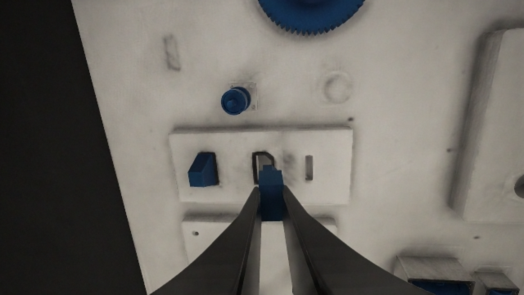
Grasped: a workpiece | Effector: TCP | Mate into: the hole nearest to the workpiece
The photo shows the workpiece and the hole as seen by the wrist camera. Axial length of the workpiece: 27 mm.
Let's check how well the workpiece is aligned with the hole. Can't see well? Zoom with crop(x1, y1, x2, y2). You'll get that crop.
crop(220, 140, 320, 240)
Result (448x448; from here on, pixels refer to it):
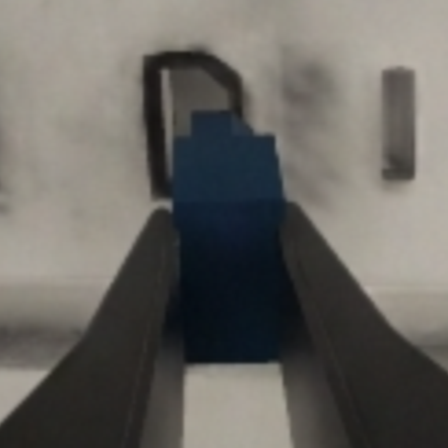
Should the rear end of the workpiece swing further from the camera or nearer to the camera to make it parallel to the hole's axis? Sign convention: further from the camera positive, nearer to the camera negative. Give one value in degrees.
-1.3
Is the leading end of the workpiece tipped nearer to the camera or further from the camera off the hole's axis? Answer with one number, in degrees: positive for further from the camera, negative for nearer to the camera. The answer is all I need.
-1.3
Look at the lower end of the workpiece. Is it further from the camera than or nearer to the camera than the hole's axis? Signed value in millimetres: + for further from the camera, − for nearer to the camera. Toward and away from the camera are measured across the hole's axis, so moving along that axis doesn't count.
-1.8
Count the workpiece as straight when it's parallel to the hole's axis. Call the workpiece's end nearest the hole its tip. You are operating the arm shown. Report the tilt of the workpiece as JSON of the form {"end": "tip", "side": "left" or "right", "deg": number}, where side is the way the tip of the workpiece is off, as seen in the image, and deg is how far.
{"end": "tip", "side": "left", "deg": 7.6}
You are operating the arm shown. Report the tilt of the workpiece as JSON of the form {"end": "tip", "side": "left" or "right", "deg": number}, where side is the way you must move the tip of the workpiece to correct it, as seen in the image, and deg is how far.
{"end": "tip", "side": "right", "deg": 7.6}
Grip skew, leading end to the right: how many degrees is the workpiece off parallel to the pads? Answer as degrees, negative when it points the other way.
0.1
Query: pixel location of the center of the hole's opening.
(196, 127)
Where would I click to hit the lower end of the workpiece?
(223, 167)
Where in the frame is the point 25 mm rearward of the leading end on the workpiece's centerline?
(230, 276)
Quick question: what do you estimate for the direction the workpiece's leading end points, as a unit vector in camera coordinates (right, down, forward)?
[0.00, -0.37, 0.93]
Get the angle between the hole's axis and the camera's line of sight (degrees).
24.2°
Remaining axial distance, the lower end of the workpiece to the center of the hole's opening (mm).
14.3 mm
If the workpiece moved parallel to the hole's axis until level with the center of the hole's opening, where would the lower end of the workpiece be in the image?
(232, 124)
